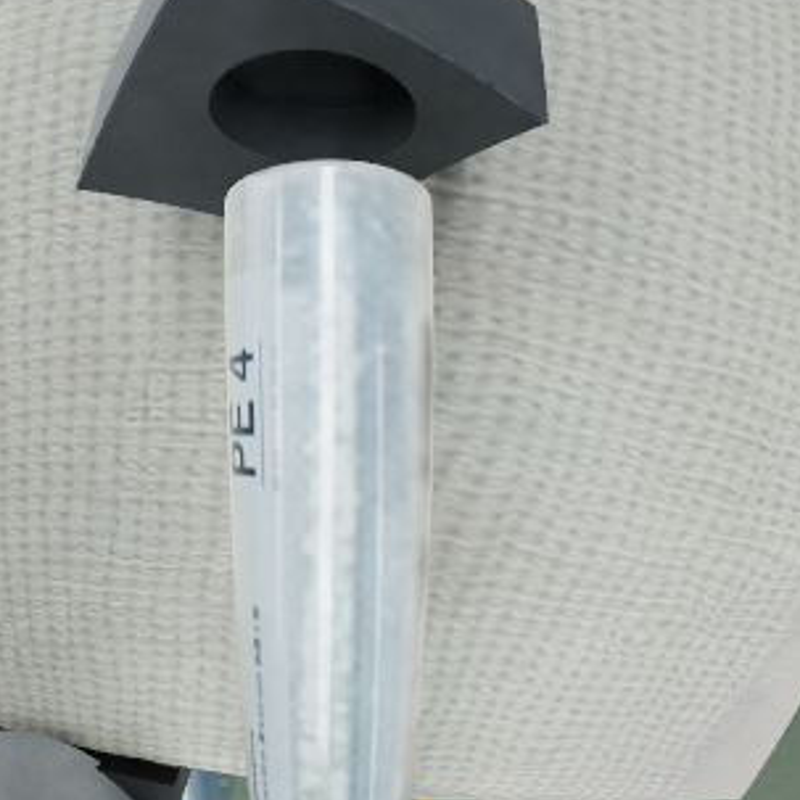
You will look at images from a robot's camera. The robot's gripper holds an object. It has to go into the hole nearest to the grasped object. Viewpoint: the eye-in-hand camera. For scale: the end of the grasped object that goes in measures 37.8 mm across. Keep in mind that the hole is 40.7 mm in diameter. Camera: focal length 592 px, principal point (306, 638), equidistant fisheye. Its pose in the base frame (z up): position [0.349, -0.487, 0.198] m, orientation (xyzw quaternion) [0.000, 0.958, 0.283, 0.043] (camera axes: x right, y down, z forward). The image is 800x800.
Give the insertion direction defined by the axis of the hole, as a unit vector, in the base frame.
[-0.08, -0.93, -0.35]

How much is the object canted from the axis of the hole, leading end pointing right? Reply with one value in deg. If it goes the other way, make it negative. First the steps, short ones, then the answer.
Leading end at (327, 195)
50 mm back along its center line: (330, 449)
If it were straight, that would be at (304, 447)
The difference has a component of 28.0 px right
At about 5.57 px/mm, that's 28.0 / 5.57 = 5.0 mm
Its rear end leans asin(5.0 / 50) = 6° that way, so its leading end points left
=> -6

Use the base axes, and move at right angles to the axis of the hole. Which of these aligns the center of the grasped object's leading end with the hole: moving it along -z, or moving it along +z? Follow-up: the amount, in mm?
+z, 0.1 mm

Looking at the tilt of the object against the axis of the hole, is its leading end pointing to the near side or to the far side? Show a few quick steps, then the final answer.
If it were straight, the object would be seen about 60° from end-on
It's seen about 69° from end-on
Its rear end leans 69 - 60 = 9° to the far side, so its leading end points to the near side
=> near side

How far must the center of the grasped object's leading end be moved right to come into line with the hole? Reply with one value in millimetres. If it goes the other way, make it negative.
-4.5

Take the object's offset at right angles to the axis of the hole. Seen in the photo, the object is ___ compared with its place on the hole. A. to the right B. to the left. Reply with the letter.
A

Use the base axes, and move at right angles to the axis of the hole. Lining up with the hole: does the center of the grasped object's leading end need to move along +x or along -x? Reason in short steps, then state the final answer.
Move right ≈ -4.5 mm, along [-0.99, 0.11, -0.08]
Move to the far side ≈ 0.4 mm, along [0.12, 0.34, -0.93]
x: -4.5 × -0.99 + 0.4 × 0.12 = 4.5 mm
=> +x

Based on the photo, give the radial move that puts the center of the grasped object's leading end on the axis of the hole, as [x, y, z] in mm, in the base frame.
[4.5, -0.4, 0.1]

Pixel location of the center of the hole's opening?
(312, 113)

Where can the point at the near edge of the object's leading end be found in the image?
(336, 156)

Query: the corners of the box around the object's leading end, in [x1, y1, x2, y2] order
[225, 156, 429, 224]

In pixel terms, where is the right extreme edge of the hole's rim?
(415, 126)

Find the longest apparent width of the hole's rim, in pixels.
208 px

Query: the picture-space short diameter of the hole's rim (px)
114 px

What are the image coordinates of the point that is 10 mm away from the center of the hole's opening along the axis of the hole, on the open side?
(308, 150)

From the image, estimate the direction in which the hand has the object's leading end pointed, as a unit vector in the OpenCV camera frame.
[-0.01, -0.93, -0.37]

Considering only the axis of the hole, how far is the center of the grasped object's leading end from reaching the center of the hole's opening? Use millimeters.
20.7 mm

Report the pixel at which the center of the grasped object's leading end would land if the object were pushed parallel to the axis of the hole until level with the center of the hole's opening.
(335, 114)
